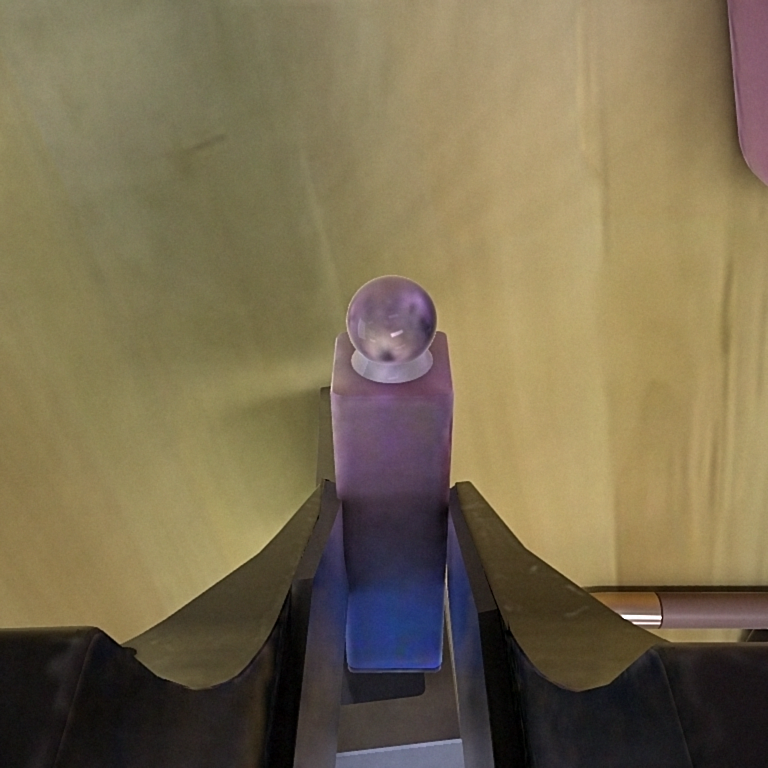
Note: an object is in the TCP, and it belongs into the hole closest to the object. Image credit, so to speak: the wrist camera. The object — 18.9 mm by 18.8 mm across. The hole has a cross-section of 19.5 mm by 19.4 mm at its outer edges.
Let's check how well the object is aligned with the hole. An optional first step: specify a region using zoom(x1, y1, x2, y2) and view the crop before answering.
zoom(180, 250, 640, 710)
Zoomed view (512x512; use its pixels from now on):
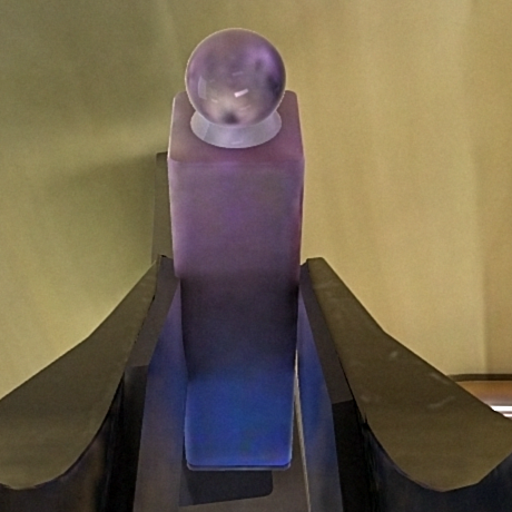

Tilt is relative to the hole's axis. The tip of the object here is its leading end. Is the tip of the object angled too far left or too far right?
Too far left

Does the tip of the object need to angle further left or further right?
Further right

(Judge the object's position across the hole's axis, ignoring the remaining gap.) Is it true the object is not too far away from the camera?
Yes

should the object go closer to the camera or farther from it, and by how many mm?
farther from the camera, 1.9 mm

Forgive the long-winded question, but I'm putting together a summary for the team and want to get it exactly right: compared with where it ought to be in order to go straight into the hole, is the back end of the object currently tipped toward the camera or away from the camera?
Toward

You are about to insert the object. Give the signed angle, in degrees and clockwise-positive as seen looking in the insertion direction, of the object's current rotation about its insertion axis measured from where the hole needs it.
+2°

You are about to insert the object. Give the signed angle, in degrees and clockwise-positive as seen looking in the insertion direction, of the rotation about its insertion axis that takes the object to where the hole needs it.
-2°
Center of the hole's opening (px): [220, 457]
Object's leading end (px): [238, 428]
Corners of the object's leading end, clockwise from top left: [190, 388], [285, 388], [290, 471], [187, 471]
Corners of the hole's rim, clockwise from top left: [171, 423], [266, 411], [274, 495], [170, 508]
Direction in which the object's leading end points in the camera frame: [0.01, 0.82, 0.58]
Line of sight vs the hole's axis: 37 deg
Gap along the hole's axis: 9.5 mm
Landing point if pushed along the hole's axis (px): [245, 459]
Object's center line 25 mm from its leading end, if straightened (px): [218, 334]
